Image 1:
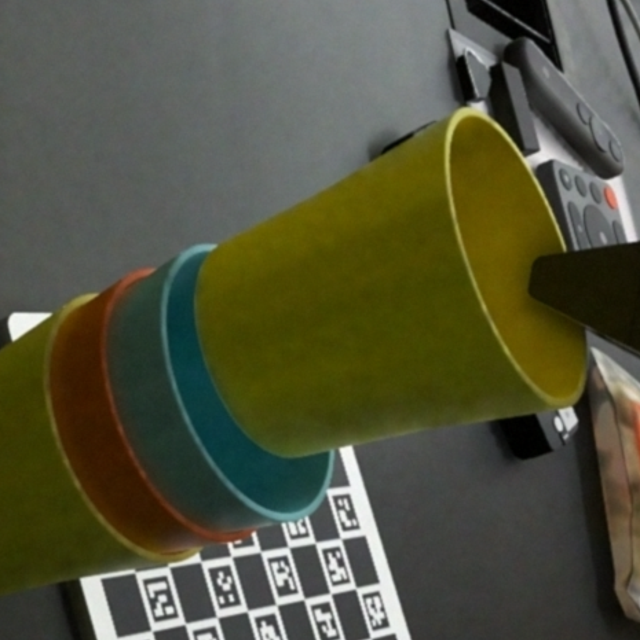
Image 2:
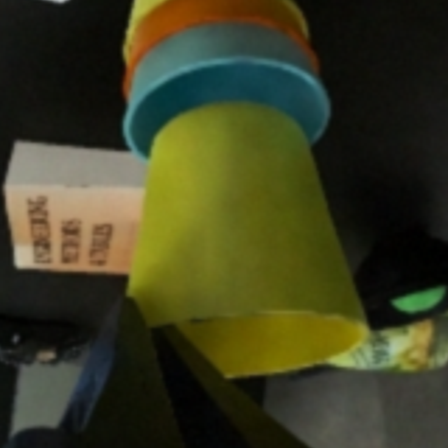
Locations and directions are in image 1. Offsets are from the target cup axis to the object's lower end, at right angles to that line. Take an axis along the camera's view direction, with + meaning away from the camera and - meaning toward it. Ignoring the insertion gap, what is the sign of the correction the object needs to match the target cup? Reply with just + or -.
+
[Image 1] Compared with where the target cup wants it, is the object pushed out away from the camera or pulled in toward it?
Pulled in
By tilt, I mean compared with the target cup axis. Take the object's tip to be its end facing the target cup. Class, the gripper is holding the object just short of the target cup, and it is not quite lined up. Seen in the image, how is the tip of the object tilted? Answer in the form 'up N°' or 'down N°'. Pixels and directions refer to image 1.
up 2°
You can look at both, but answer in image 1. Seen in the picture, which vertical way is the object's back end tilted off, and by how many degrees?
Down, 2°
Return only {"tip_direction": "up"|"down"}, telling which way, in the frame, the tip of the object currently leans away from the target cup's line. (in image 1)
{"tip_direction": "up"}
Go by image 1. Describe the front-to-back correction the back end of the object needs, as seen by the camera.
Leaning toward the camera
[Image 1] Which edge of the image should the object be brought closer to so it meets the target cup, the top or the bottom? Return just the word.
bottom
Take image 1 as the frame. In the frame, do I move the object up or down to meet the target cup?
down
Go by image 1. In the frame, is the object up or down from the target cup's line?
It's up from the line in the frame.
